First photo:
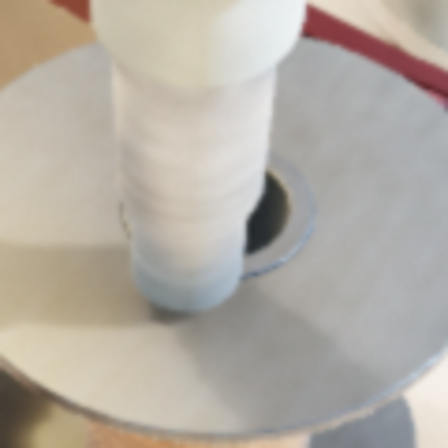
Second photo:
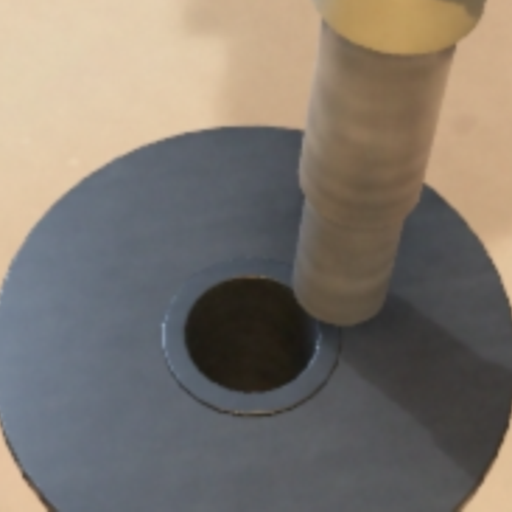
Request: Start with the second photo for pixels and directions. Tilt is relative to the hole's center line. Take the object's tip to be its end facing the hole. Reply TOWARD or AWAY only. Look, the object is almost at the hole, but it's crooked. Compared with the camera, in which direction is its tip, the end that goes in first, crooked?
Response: TOWARD
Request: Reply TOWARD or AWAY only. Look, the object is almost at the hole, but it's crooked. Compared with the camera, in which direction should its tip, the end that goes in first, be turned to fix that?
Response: AWAY
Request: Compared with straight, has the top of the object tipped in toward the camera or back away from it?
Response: It has tipped 3 degrees back away from the camera.
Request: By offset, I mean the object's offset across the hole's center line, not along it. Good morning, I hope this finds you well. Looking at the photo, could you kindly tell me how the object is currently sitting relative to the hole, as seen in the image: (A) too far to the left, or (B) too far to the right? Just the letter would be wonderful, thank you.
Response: B
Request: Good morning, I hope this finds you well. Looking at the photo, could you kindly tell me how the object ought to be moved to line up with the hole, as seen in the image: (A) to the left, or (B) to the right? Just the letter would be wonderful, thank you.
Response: A
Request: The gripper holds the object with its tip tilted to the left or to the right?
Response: The tip is tilted to the left.
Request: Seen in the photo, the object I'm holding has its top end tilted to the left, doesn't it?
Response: No
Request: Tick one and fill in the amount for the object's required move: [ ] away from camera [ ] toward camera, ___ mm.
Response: Toward camera, 4.9 mm
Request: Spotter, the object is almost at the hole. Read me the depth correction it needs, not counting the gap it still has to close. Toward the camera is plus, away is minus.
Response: +4.9 mm
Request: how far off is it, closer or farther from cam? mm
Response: farther, 4.9 mm
